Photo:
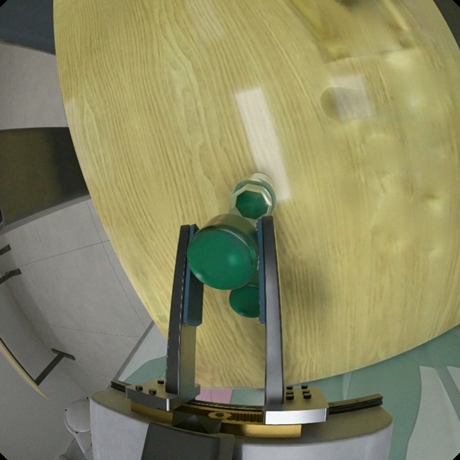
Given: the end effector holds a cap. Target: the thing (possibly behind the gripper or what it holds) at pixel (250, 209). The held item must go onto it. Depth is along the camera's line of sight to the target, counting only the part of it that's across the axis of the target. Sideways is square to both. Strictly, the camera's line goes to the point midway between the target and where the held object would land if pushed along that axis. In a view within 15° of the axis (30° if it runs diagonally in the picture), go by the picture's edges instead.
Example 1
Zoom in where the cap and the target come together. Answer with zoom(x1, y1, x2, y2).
zoom(170, 150, 300, 280)
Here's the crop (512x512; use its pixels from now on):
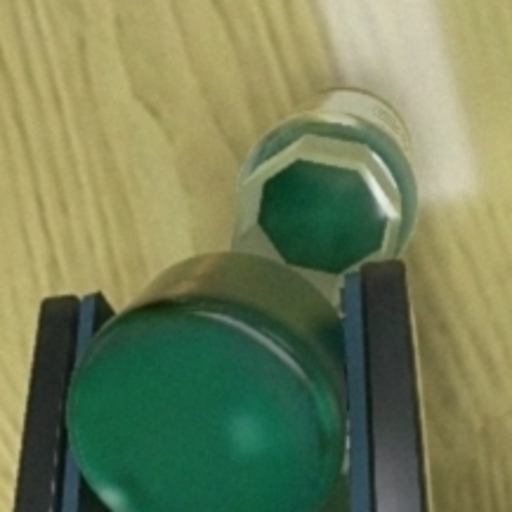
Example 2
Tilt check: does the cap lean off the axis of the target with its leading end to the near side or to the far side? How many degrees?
0°
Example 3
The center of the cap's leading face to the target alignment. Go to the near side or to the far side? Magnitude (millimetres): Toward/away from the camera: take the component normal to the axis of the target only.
Near side, 16 mm
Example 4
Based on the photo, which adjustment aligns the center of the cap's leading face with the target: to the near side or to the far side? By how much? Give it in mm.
Near side, 16 mm
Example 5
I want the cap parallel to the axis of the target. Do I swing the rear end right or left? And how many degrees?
0°
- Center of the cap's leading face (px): [234, 365]
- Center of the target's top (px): [314, 234]
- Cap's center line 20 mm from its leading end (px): [204, 427]
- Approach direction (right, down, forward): [0.18, -0.33, 0.93]
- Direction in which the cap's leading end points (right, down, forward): [0.18, -0.33, 0.93]
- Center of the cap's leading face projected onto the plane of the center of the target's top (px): [260, 309]
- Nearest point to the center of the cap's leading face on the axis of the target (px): [298, 279]
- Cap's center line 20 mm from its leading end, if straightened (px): [205, 428]
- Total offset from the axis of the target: 16 mm
